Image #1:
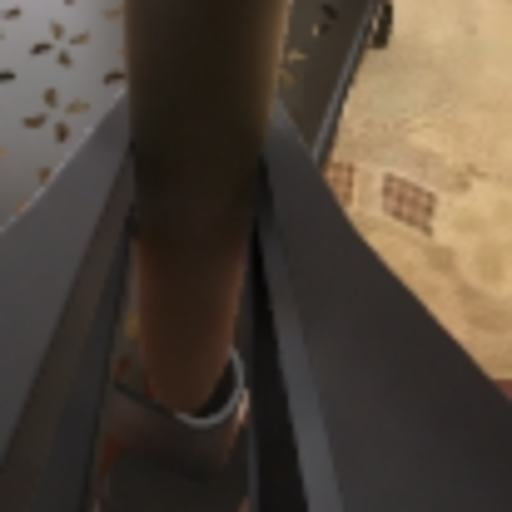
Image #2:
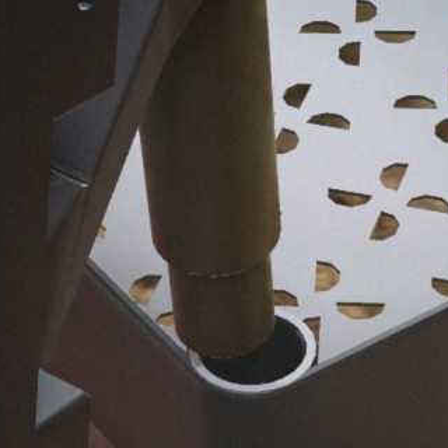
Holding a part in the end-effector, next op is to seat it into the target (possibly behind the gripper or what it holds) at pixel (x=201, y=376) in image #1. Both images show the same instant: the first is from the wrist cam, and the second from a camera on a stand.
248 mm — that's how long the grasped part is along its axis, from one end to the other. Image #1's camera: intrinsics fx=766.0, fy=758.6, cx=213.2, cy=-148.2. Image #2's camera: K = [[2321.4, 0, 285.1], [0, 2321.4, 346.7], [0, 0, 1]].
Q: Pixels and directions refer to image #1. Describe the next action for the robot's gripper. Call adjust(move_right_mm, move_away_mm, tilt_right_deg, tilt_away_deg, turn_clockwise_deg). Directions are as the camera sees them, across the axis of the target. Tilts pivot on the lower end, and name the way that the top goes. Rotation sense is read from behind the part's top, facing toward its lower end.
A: adjust(3.8, 0.9, -1, 5, 0)
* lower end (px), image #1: (182, 373)
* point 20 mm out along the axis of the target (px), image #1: (203, 333)
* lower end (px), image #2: (225, 324)
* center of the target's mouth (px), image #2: (252, 348)
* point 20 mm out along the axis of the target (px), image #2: (248, 233)
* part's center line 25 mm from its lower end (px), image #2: (212, 187)
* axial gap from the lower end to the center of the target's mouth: 3.2 mm
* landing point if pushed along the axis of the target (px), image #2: (225, 342)
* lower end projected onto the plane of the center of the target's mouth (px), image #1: (182, 380)
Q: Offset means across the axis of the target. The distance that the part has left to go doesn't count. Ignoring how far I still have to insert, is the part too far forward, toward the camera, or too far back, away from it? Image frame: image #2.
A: It's too far back.
